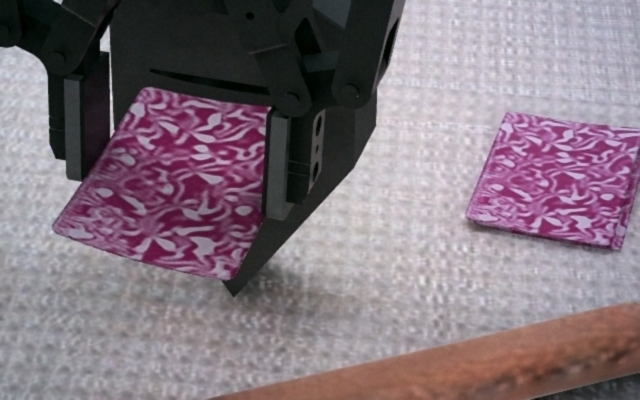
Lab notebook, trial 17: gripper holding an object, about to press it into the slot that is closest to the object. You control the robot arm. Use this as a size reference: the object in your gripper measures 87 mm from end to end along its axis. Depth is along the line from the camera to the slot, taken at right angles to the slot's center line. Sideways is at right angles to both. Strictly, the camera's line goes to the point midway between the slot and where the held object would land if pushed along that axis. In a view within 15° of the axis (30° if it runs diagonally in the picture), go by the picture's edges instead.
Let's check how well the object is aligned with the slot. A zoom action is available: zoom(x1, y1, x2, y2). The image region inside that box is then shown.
zoom(80, 40, 380, 340)
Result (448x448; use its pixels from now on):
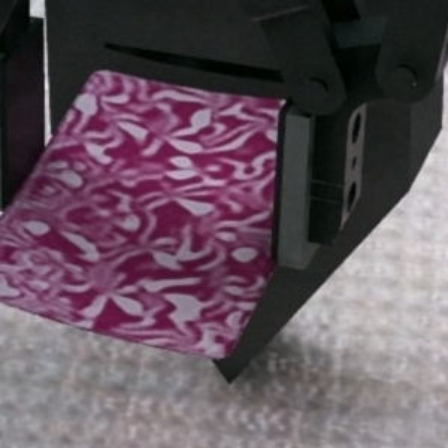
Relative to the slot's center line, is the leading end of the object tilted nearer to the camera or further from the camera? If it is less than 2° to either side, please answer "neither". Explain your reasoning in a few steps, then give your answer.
Leading end at (218, 88)
50 mm back along its center line: (147, 222)
If it were straight, that would be at (144, 201)
The difference has a component of 15.8 px further from the camera
At about 3.83 px/mm, that's 15.8 / 3.83 = 4.1 mm
Its rear end leans asin(4.1 / 50) = 5° that way, so its leading end points nearer to the camera
=> Nearer
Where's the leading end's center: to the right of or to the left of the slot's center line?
Right
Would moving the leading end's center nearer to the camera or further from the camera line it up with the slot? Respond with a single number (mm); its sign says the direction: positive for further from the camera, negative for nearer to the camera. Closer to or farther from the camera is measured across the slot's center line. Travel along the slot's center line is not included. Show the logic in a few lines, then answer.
Leading end at (218, 88), slot at (225, 68)
Gap along the axis ≈ 17.8 mm
Pushed straight in, it lands at (243, 51)
Its miss has a component of 23.8 px nearer to the camera
Scale that way ≈ 3.68 px/mm
Offset = 23.8 / 3.68 = 6.5 mm
=> 6.5
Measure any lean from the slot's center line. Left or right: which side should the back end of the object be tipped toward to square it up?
Left
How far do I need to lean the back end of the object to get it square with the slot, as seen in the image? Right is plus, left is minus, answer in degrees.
-3°
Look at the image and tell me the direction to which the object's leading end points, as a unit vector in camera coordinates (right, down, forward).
[0.26, -0.59, 0.76]
